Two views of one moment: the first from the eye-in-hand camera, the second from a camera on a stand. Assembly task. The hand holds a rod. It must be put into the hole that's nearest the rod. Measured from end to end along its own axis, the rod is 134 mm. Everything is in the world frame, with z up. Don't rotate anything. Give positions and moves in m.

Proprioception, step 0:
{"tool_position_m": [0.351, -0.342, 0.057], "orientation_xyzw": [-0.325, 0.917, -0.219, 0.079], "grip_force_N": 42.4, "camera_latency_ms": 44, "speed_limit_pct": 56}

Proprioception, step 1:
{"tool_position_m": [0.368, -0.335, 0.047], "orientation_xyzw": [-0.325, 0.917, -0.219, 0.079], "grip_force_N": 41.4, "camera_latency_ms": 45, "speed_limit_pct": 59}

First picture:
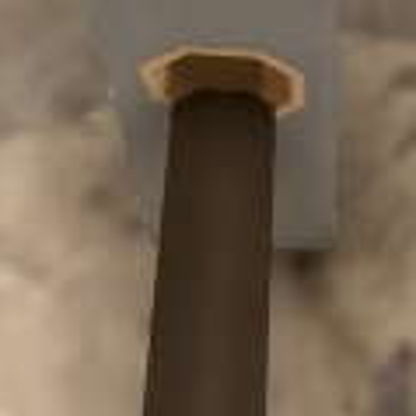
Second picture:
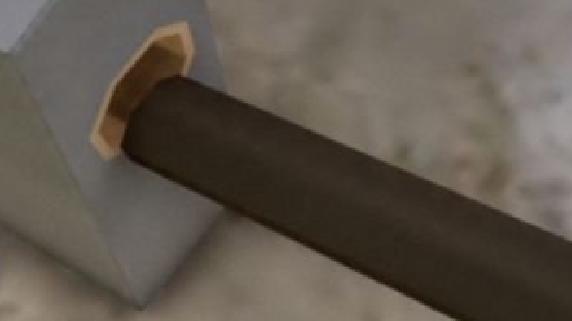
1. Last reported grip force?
41.4 N
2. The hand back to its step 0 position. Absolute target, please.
[0.351, -0.342, 0.057]
